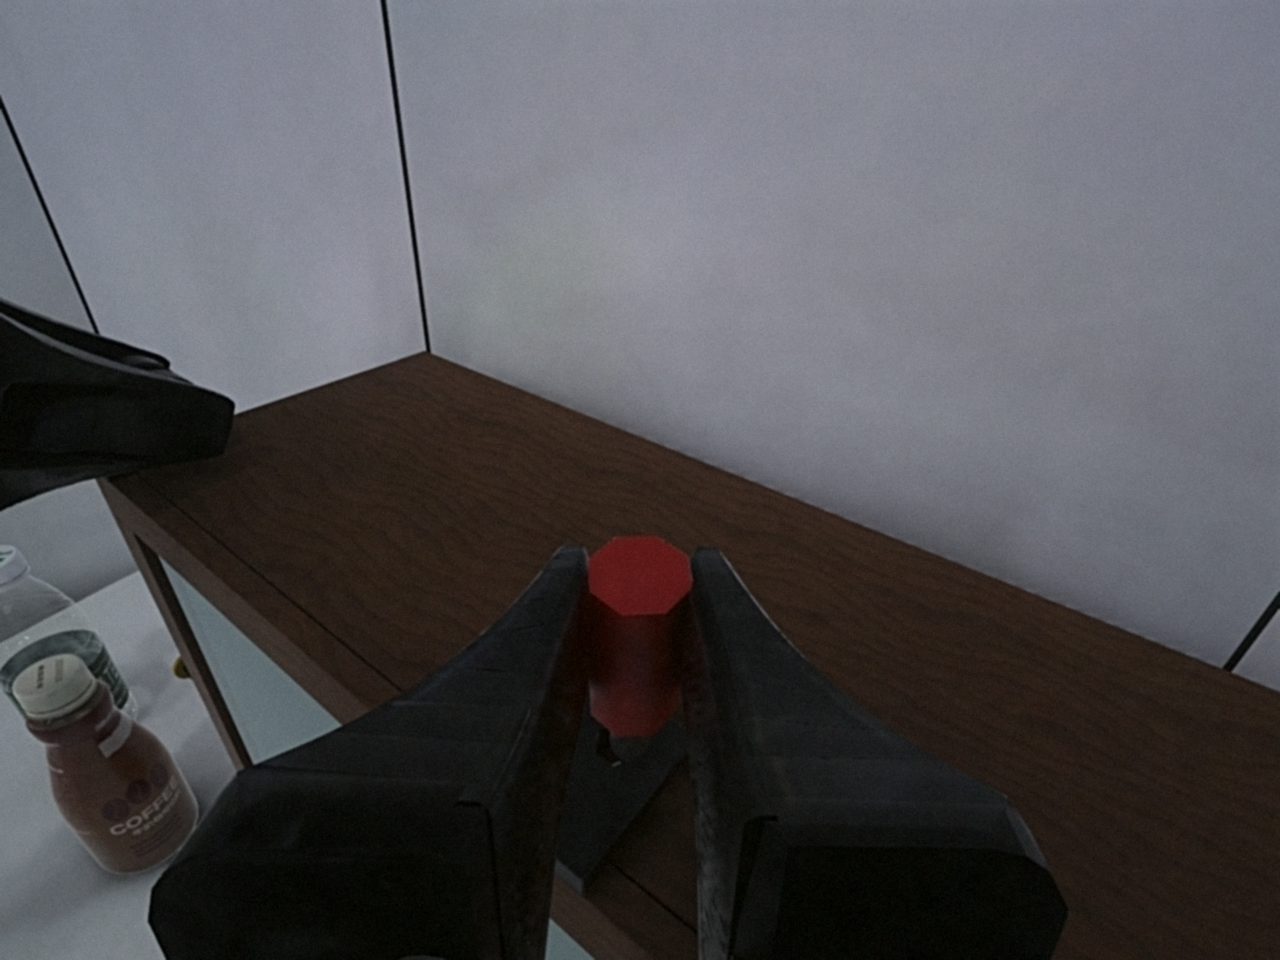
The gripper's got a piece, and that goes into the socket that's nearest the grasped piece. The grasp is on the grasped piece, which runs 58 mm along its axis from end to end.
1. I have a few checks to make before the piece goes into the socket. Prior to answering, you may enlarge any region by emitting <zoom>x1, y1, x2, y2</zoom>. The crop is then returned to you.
<zoom>510, 610, 750, 850</zoom>
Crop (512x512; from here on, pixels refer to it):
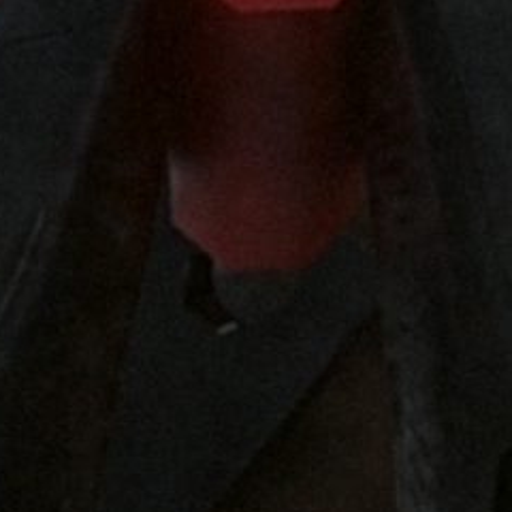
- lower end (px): [253, 304]
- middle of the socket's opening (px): [228, 285]
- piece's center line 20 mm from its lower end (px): [259, 197]
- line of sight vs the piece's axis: 26°
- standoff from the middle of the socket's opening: 0.37 cm
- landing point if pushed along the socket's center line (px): [252, 327]
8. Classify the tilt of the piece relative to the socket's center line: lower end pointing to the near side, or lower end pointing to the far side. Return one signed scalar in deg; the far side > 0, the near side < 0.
8
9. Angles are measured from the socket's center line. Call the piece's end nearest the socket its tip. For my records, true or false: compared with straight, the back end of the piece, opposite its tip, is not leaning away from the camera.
True
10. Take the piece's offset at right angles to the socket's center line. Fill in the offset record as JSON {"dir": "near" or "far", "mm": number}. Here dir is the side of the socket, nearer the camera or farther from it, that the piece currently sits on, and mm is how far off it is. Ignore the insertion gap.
{"dir": "near", "mm": 4.7}
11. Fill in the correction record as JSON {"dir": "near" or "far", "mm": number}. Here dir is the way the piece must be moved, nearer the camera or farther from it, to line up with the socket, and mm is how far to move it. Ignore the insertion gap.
{"dir": "far", "mm": 4.7}
